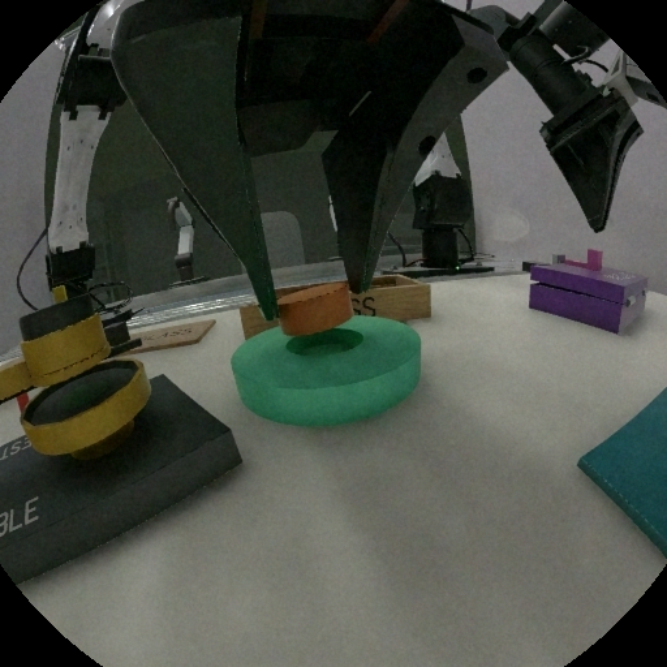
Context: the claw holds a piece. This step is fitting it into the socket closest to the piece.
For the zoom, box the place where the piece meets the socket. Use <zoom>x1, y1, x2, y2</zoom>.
<zoom>230, 240, 400, 410</zoom>
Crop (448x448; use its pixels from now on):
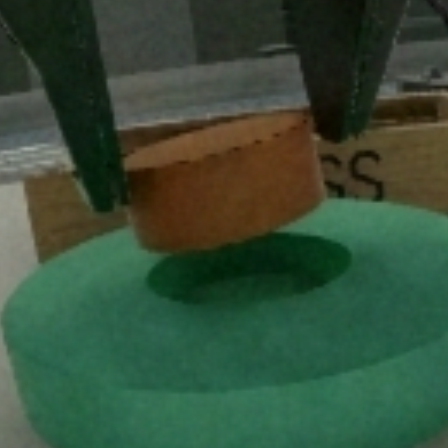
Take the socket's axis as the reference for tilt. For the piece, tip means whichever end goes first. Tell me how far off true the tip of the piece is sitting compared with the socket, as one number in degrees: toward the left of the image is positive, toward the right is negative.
-7.6°
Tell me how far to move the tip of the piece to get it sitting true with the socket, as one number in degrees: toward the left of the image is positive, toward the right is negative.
7.6°
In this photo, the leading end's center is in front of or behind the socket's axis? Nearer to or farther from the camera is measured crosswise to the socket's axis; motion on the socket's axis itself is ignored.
Behind
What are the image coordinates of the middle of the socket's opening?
[248, 264]
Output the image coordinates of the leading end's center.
[230, 217]
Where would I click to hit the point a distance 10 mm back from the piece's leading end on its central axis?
[217, 165]
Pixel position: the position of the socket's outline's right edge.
[350, 252]
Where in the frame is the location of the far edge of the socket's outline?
[244, 234]
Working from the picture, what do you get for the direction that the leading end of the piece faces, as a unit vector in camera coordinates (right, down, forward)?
[0.23, 0.93, 0.29]
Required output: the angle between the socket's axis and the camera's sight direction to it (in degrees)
70.7 degrees
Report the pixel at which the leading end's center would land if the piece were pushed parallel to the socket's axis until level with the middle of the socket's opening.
[235, 256]
